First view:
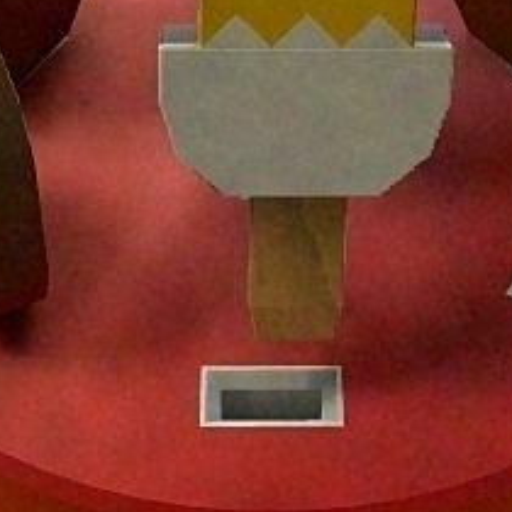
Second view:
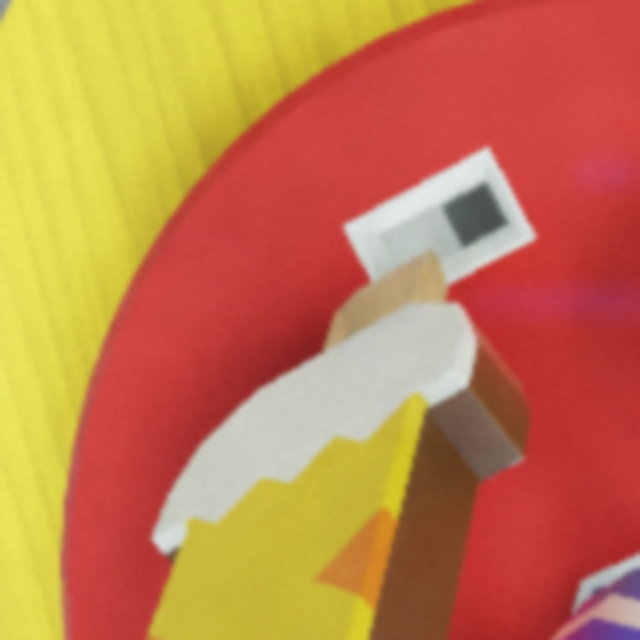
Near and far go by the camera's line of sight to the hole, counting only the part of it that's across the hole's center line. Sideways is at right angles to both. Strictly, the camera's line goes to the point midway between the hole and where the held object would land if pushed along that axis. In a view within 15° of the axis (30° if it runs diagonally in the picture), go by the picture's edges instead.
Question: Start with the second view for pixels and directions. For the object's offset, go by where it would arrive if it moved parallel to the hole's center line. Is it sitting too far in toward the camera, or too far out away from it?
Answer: Too far out away from it

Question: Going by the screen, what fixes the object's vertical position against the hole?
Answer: Bring it higher

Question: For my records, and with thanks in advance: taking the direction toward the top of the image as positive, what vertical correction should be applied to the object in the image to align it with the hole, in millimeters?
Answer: +2 mm

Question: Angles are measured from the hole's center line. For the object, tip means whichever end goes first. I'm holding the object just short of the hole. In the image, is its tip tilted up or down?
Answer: Up

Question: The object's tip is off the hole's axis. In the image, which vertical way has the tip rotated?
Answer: Up
